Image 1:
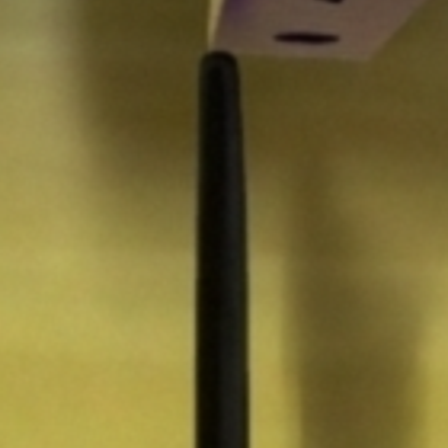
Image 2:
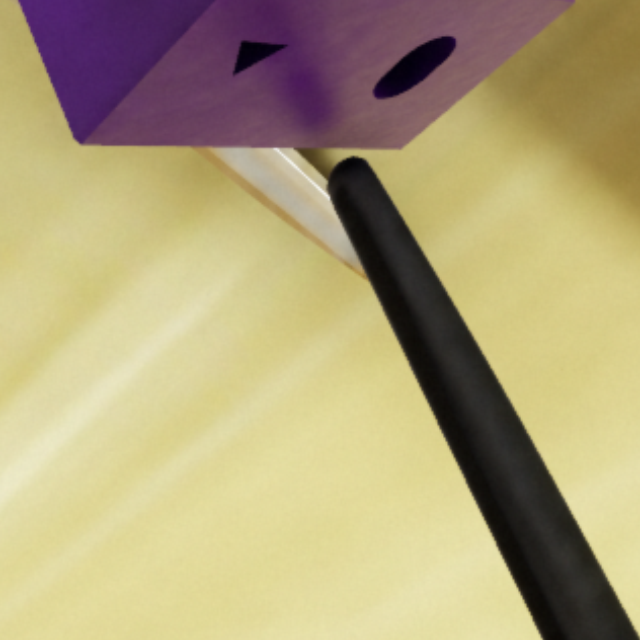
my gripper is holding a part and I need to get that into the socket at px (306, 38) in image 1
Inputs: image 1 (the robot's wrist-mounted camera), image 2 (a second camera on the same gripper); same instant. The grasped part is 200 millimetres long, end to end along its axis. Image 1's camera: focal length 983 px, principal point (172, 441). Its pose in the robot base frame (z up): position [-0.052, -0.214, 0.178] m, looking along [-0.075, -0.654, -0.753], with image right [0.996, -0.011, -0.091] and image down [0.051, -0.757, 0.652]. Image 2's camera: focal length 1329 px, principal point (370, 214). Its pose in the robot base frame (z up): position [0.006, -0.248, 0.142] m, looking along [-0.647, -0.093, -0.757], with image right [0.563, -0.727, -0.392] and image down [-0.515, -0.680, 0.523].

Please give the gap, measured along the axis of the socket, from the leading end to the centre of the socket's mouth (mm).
1.7 mm
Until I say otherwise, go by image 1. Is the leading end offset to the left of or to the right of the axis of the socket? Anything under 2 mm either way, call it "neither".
Left
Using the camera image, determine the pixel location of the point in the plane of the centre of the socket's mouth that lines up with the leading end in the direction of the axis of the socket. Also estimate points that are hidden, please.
(219, 34)
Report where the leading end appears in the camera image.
(218, 51)
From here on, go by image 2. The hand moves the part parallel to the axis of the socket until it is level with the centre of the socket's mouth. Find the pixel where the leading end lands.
(331, 144)
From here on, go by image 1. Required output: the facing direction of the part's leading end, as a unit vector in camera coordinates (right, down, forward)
[-0.02, -0.99, -0.14]
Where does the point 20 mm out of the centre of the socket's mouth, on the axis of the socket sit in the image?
(296, 220)
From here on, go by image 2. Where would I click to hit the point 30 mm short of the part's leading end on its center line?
(533, 529)
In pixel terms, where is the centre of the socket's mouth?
(414, 68)
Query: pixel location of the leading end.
(340, 164)
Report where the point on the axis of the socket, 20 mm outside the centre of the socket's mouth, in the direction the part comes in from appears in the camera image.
(541, 316)
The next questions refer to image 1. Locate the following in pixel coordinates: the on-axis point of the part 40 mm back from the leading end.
(222, 404)
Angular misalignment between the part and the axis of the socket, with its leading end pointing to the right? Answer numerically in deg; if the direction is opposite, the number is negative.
-3.4
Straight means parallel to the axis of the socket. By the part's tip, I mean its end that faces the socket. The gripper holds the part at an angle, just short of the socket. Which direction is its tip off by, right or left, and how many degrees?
Left, 3.4 degrees
